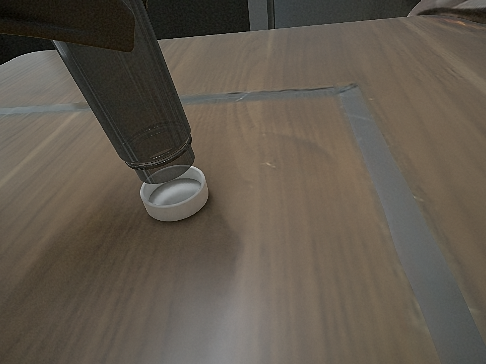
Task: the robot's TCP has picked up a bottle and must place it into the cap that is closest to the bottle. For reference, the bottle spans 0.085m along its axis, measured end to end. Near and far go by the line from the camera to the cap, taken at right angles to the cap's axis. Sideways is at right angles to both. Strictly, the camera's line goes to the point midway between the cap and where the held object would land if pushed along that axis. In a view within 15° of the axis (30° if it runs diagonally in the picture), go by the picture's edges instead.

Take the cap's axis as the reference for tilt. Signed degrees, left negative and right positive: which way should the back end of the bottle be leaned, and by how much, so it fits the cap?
+5.8°

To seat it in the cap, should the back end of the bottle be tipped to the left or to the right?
right
